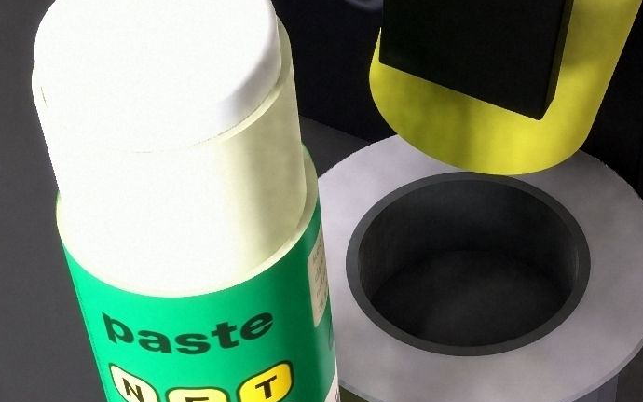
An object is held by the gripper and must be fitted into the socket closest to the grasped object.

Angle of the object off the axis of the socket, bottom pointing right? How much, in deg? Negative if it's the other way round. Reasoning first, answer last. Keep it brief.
Bottom at (480, 93)
10 mm back along its center line: (499, 38)
If it were straight, that would be at (481, 38)
The difference has a component of 18.0 px right
At about 7.75 px/mm, that's 18.0 / 7.75 = 2.3 mm
Its upper end leans asin(2.3 / 10) = 13° that way, so its bottom points left
Final answer: -13
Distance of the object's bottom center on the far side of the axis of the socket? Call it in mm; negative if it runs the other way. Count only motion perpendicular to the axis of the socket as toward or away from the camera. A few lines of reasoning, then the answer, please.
Bottom at (480, 93), socket at (466, 259)
Gap along the axis ≈ 37.9 mm
Pushed straight in, it lands at (479, 271)
Its miss has a component of 11.3 px toward the camera
Scale that way ≈ 4.99 px/mm
Offset = 11.3 / 4.99 = 2.3 mm
Final answer: -2.3
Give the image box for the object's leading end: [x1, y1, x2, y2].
[369, 17, 592, 175]
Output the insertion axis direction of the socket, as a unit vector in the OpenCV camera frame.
[0.14, 0.64, 0.76]
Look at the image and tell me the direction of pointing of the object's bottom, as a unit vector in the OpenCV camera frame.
[-0.10, 0.64, 0.76]
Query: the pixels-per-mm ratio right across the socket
6.6
